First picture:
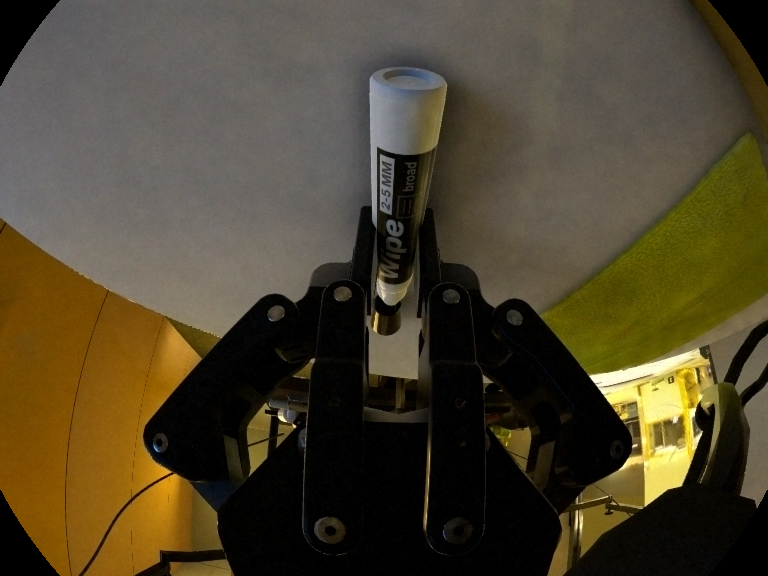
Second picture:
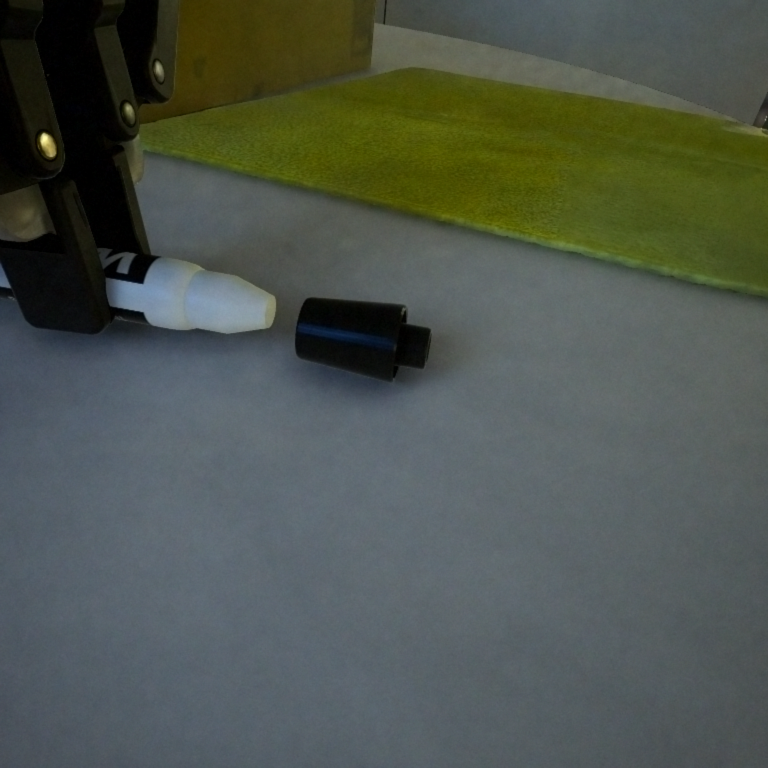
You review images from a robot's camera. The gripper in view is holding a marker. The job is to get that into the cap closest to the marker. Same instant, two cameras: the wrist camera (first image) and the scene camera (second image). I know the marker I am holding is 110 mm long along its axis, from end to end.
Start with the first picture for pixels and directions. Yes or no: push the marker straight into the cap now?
No. Shift the marker 1.6 mm left and 1.9 mm farther from the camera. Then push it straight in.
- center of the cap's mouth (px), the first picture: [387, 303]
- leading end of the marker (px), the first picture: [390, 298]
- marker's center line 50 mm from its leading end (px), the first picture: [396, 235]
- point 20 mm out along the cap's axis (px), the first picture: [388, 284]
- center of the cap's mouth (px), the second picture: [305, 328]
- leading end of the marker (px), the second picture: [270, 311]
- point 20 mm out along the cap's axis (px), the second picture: [227, 315]
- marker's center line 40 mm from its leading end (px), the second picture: [117, 283]
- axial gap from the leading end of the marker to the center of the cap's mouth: 9.4 mm
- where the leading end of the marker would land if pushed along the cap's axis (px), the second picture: [307, 318]
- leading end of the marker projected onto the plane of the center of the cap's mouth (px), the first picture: [390, 307]
